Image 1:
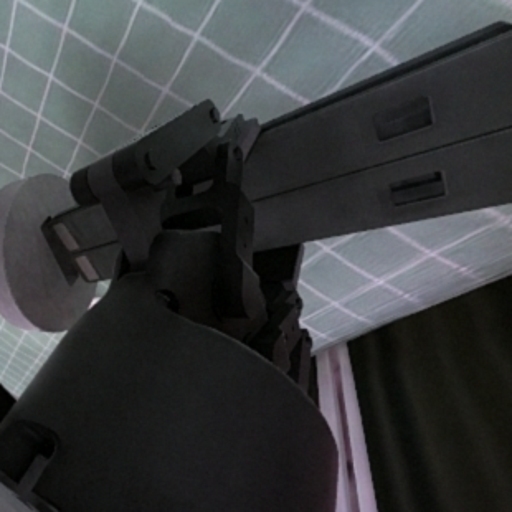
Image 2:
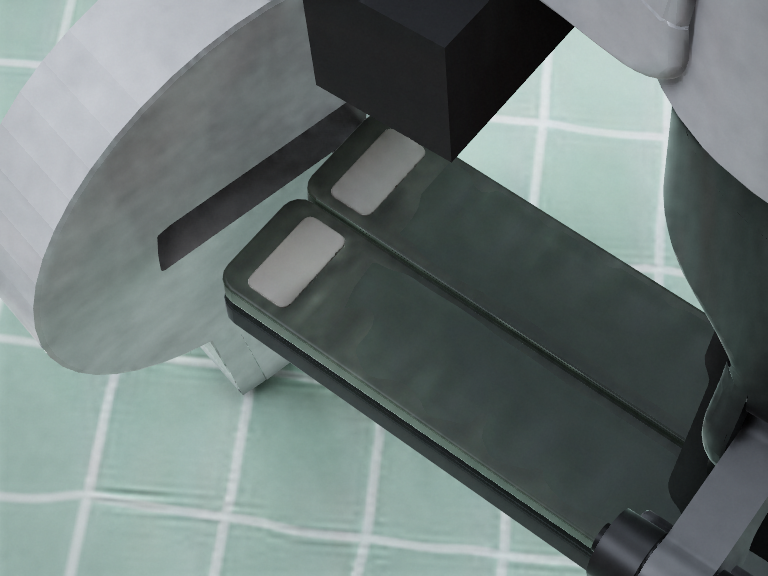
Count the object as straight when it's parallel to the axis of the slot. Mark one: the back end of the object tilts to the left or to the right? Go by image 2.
right

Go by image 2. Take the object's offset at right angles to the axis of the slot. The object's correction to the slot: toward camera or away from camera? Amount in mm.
Toward camera, 1 mm.

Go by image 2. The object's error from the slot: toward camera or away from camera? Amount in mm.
Away from camera, 1 mm.

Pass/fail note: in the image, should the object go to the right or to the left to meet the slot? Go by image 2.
To the left
